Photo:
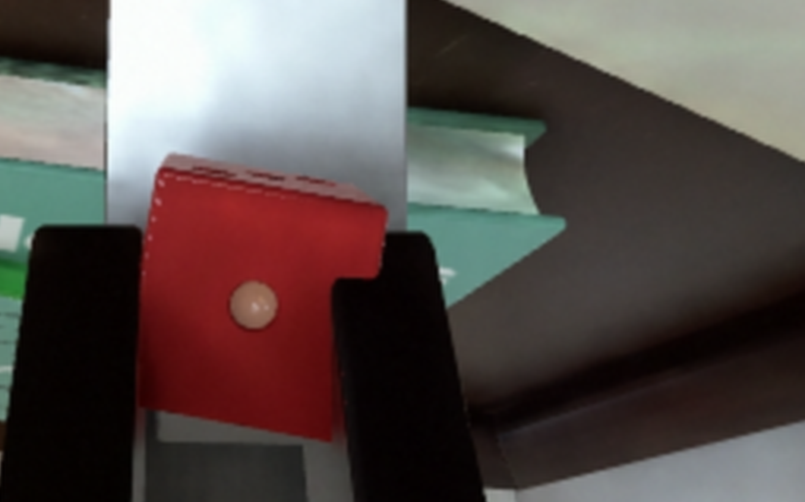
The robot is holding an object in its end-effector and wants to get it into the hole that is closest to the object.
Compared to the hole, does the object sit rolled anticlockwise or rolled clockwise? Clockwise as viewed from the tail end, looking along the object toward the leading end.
clockwise
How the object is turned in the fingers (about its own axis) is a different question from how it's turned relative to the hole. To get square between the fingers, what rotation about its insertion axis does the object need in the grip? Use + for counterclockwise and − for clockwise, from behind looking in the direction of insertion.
10°
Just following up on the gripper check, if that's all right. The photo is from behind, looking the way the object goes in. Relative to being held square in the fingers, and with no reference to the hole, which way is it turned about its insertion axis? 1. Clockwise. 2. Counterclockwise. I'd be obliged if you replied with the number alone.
1
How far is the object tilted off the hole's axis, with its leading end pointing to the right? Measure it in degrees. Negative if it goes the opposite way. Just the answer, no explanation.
0
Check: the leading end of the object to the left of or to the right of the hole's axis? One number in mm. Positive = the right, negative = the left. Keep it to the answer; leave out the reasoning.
-0.9
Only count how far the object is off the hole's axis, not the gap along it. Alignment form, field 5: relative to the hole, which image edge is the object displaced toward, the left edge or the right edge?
Left edge
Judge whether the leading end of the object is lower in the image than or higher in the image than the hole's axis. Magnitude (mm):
7.6 mm higher
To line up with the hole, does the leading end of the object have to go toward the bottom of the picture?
yes
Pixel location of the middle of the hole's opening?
(253, 343)
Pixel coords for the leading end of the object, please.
(245, 264)
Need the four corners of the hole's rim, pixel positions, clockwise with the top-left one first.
(159, 244), (350, 247), (350, 445), (155, 441)
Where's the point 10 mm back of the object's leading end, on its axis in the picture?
(250, 290)
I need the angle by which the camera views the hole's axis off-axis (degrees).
13
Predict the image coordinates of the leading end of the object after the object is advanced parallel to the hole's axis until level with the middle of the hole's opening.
(242, 249)
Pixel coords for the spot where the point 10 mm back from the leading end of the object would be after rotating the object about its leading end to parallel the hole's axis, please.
(250, 289)
